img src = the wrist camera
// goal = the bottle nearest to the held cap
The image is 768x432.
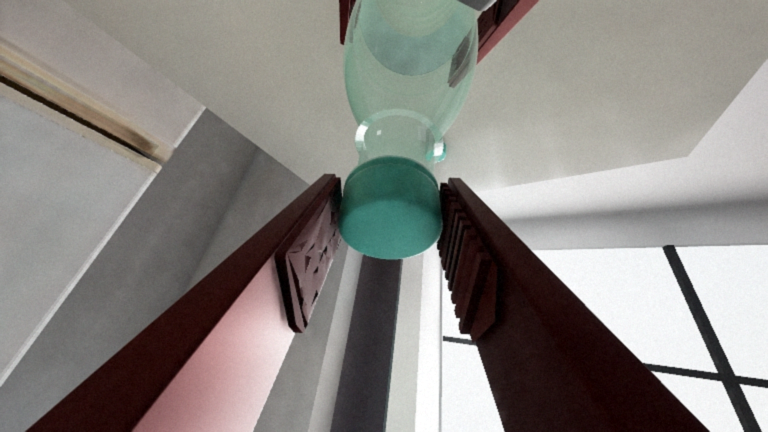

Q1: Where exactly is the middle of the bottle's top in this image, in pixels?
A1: x=398, y=149

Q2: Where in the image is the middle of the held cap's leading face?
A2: x=390, y=195

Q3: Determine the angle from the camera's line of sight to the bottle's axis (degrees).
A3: 47.0°

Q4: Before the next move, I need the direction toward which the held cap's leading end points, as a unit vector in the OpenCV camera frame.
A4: [0.05, -0.75, 0.66]

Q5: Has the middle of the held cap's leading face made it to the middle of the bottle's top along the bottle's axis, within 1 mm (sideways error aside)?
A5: no

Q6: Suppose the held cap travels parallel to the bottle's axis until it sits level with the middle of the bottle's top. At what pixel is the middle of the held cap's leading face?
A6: x=396, y=153

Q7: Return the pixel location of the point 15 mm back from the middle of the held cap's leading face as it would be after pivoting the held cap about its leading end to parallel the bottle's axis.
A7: x=386, y=234

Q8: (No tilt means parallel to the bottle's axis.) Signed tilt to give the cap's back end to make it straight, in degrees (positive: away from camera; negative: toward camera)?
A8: +15.4°

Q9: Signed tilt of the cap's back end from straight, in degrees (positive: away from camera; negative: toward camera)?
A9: -15.4°

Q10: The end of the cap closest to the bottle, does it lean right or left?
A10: It leans left.

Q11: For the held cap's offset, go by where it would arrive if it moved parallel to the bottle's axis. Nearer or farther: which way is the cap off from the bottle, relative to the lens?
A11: Farther

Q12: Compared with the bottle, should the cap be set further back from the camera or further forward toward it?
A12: Further forward
